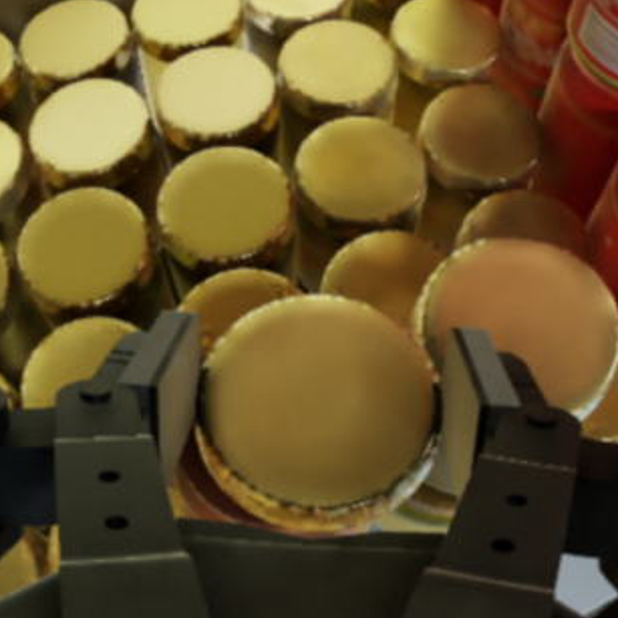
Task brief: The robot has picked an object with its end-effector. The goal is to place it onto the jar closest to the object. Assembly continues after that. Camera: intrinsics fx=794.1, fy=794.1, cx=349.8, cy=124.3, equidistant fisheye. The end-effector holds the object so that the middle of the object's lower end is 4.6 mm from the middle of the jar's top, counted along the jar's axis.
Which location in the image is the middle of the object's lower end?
[318, 417]
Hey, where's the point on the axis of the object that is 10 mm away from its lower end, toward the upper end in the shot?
[319, 396]
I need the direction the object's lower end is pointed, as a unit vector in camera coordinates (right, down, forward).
[-0.06, 0.71, 0.70]
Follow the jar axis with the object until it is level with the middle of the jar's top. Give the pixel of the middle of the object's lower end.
[318, 423]
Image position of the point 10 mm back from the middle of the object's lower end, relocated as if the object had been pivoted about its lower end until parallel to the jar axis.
[318, 402]
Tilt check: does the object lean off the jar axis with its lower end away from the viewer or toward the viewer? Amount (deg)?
Toward, 7°
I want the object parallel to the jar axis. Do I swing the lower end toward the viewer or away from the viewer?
Away
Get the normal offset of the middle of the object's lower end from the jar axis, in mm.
10.0 mm
